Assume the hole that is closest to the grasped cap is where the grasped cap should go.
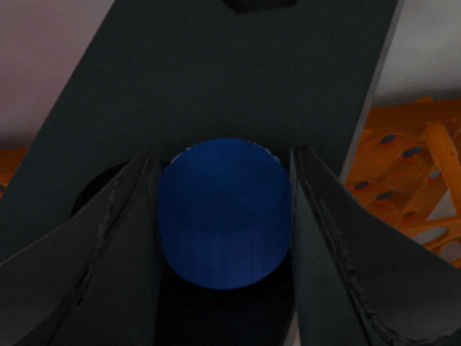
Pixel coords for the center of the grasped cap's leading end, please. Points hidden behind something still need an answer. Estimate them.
(227, 231)
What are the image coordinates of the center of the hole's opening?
(139, 221)
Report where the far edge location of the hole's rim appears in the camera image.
(130, 161)
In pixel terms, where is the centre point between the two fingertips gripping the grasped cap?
(222, 140)
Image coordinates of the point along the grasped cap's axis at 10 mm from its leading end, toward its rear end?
(224, 194)
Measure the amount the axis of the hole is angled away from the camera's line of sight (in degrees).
26
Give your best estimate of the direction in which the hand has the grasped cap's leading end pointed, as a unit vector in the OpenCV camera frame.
[-0.03, 0.74, 0.67]
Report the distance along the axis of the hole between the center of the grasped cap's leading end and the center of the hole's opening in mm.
4.4 mm
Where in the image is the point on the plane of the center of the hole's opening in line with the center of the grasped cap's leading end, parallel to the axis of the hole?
(228, 242)
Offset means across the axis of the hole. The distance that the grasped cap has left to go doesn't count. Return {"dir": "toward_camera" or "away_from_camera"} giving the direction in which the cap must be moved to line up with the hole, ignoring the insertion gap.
{"dir": "away_from_camera"}
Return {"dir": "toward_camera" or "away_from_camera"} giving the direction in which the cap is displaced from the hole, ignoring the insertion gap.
{"dir": "toward_camera"}
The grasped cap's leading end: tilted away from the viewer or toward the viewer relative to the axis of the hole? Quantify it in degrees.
11° toward
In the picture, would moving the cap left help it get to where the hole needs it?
Yes
